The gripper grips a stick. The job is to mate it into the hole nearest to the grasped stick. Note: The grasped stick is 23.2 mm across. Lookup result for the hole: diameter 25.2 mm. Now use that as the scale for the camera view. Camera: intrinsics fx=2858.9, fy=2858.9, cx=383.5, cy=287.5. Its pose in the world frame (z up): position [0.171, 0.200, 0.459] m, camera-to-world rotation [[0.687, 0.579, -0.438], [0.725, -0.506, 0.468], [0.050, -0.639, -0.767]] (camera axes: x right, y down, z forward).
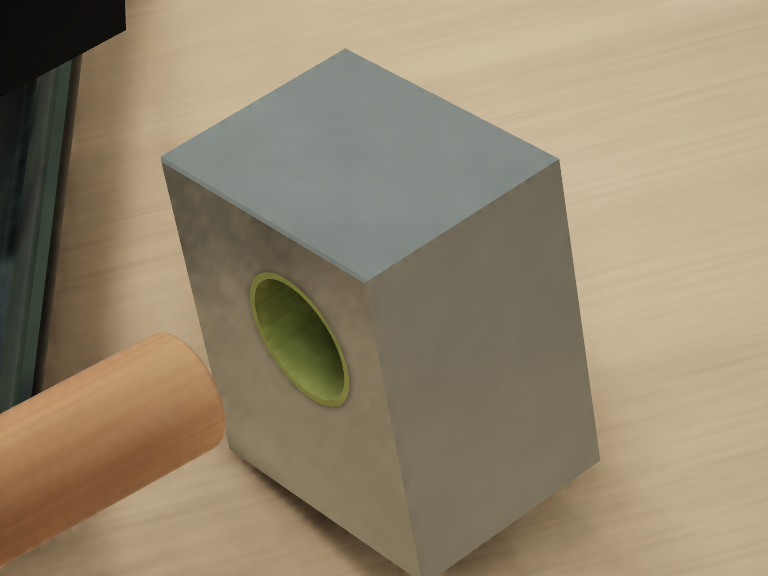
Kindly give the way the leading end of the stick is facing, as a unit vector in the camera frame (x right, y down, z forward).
[0.76, -0.41, 0.50]
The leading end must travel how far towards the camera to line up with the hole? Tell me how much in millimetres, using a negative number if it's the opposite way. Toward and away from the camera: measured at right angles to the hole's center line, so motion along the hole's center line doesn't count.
4.1
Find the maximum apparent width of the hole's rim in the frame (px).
138 px
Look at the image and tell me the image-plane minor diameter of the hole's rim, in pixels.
58 px
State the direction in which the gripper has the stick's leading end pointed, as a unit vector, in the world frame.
[0.06, 0.99, -0.09]
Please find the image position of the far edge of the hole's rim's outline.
(274, 355)
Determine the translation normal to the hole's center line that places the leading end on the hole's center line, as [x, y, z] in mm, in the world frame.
[5.0, -0.2, 1.8]
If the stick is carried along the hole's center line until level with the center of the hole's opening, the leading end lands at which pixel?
(281, 329)
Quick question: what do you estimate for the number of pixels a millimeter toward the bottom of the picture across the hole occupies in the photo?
5.5
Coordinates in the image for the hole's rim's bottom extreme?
(336, 398)
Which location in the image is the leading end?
(189, 388)
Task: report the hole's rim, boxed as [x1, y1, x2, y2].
[255, 279, 344, 399]
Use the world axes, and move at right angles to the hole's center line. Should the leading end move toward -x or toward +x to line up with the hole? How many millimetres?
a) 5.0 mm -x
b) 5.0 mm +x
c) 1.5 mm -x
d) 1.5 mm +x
b
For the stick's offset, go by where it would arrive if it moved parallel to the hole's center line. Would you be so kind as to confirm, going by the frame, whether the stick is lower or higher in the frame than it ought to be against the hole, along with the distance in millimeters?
Higher, 3.3 mm
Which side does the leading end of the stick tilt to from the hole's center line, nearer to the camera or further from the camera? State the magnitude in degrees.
Further, 4 deg
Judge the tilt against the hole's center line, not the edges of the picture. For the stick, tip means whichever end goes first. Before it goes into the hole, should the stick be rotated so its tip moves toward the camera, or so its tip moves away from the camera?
It should be rotated so its tip moves toward the camera.
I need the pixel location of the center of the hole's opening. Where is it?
(298, 339)
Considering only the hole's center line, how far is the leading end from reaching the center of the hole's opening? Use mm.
21.6 mm
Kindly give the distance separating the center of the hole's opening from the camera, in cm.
52.0 cm
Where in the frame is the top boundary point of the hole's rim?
(261, 281)
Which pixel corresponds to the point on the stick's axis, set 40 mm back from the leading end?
(4, 487)
